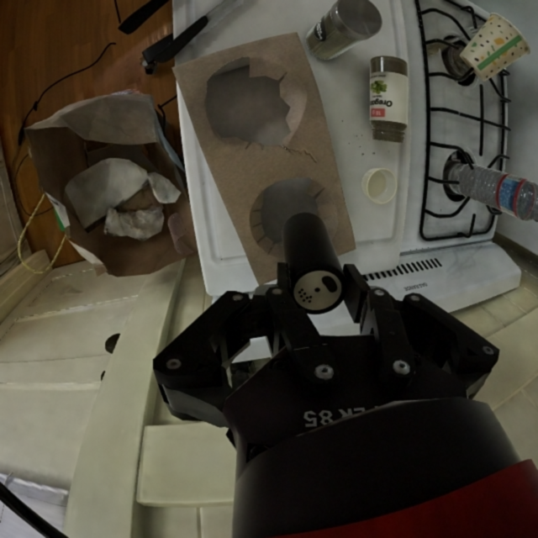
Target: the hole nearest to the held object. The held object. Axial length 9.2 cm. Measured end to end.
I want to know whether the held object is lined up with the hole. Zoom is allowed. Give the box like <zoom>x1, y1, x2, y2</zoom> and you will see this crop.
<zoom>220, 130, 410, 320</zoom>
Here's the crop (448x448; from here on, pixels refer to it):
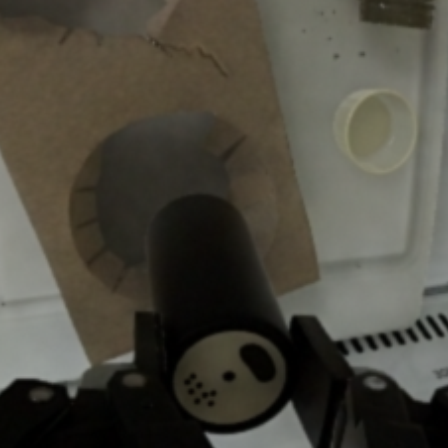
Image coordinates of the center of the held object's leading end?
(197, 242)
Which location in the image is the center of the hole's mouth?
(177, 211)
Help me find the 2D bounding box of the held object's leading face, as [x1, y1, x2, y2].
[145, 192, 249, 288]
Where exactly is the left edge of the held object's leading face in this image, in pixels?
(144, 240)
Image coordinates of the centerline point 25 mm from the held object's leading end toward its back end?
(204, 269)
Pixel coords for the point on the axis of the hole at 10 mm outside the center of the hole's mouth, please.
(184, 219)
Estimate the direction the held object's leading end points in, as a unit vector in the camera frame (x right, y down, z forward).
[0.02, -0.51, 0.86]
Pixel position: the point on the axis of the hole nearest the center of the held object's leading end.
(181, 216)
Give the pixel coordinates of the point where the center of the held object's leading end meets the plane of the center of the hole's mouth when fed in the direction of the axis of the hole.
(193, 237)
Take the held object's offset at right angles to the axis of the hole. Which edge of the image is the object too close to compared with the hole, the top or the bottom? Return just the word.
bottom
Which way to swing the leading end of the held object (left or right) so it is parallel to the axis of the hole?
left
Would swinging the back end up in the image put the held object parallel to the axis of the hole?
yes
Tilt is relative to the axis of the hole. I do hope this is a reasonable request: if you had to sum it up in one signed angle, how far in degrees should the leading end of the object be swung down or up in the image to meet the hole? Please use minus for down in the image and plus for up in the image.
-3°
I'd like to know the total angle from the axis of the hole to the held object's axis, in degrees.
11
